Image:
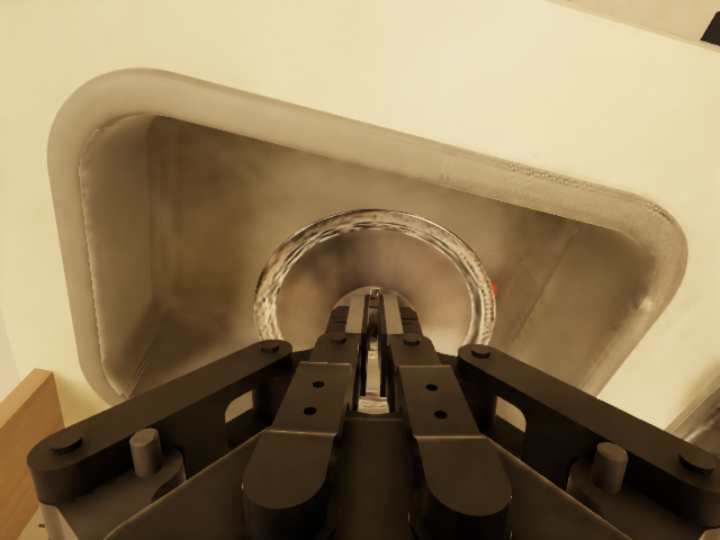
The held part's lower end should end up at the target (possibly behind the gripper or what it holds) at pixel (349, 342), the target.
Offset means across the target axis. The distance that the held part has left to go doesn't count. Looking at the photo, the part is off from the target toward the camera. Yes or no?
Yes
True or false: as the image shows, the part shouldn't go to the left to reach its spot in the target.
False
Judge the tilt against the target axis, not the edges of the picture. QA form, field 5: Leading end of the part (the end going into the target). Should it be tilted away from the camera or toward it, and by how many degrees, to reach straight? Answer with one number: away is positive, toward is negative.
-2.8°
